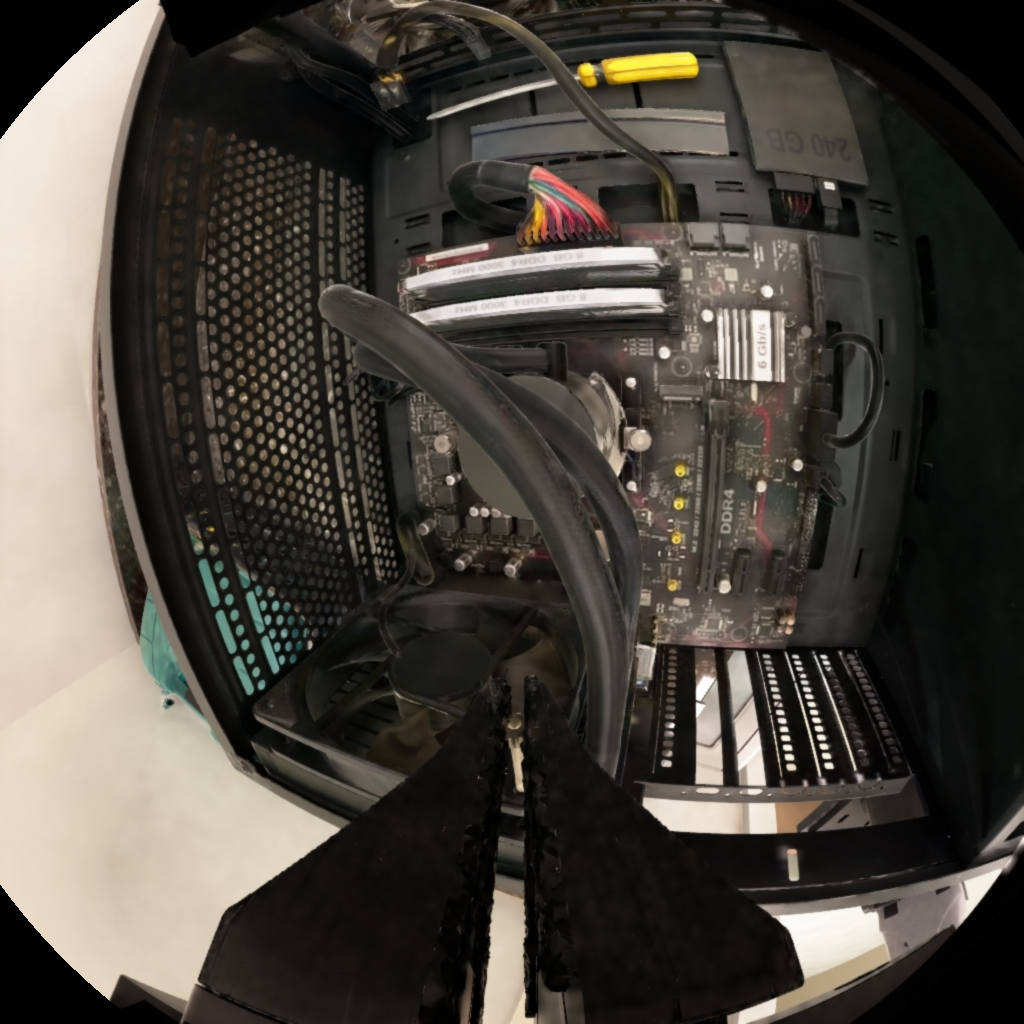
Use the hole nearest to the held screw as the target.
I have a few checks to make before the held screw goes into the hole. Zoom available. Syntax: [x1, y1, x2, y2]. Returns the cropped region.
[460, 700, 570, 810]
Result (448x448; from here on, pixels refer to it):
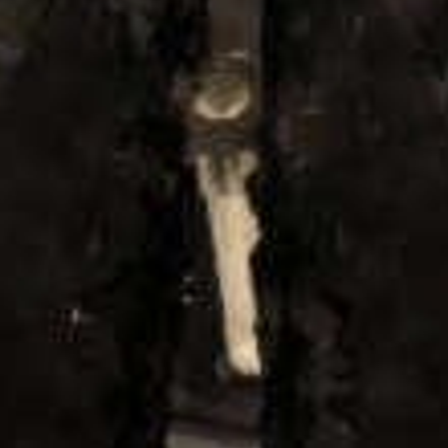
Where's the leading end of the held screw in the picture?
(254, 356)
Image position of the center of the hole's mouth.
(248, 366)
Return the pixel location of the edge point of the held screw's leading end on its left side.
(229, 358)
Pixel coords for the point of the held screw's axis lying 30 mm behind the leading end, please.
(227, 148)
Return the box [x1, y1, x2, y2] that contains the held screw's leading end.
[230, 335, 278, 376]
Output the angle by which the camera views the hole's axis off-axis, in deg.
36 deg
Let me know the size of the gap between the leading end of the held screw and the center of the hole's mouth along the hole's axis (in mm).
2.0 mm
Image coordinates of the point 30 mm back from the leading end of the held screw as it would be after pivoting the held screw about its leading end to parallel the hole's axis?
(231, 77)
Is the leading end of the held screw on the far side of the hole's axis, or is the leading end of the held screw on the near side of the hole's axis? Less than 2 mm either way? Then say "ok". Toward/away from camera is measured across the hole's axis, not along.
ok
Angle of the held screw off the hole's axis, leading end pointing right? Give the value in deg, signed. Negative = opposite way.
1
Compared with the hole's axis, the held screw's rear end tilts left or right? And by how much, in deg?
left, 1 deg
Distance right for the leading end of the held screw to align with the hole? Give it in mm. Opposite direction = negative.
-0.5
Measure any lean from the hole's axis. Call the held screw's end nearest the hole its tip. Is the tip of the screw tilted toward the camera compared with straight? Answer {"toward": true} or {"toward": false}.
{"toward": false}
